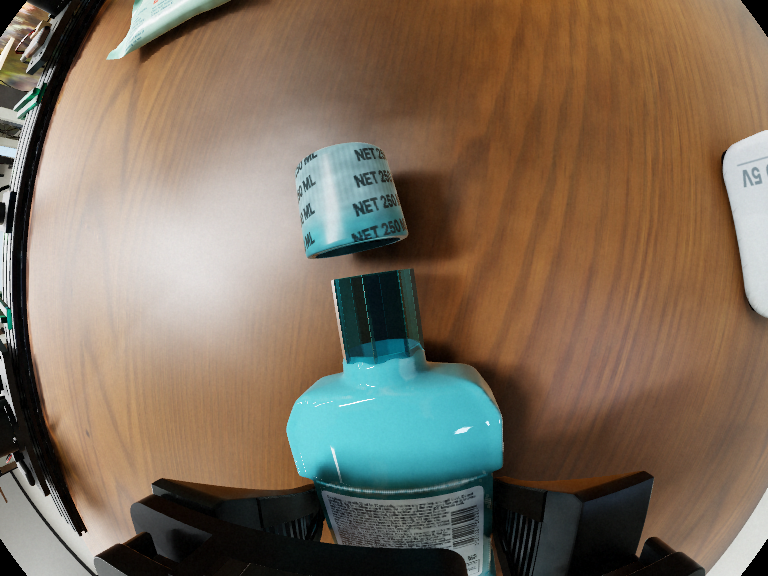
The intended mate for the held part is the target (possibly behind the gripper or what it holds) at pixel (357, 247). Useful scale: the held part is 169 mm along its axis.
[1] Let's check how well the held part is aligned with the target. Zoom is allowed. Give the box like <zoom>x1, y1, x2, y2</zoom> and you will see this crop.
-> <zoom>200, 190, 570, 560</zoom>
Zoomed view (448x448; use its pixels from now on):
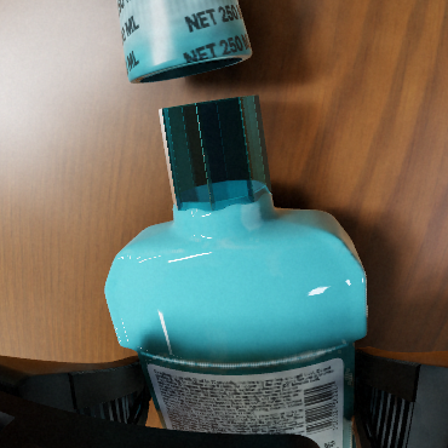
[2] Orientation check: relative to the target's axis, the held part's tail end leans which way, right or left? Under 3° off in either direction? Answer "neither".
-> Left
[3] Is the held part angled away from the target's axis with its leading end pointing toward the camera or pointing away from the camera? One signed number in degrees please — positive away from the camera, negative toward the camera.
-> 0
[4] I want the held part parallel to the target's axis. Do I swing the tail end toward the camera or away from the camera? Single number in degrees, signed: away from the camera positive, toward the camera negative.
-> 0
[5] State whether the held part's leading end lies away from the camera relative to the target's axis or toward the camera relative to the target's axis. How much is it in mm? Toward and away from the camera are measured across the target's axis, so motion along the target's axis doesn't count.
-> Unclear from this view: probably between 8 mm toward and 5 mm away. I'd look again from closer, or from another side.
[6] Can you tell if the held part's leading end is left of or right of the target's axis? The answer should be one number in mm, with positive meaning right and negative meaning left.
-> 2
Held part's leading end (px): (207, 102)
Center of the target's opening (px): (191, 70)
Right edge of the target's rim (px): (242, 59)
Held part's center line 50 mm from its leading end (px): (233, 275)
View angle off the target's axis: 84°
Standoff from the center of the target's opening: 9 mm
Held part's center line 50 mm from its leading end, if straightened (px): (245, 272)
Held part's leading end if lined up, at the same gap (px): (198, 103)
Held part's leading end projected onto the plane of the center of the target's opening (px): (200, 69)
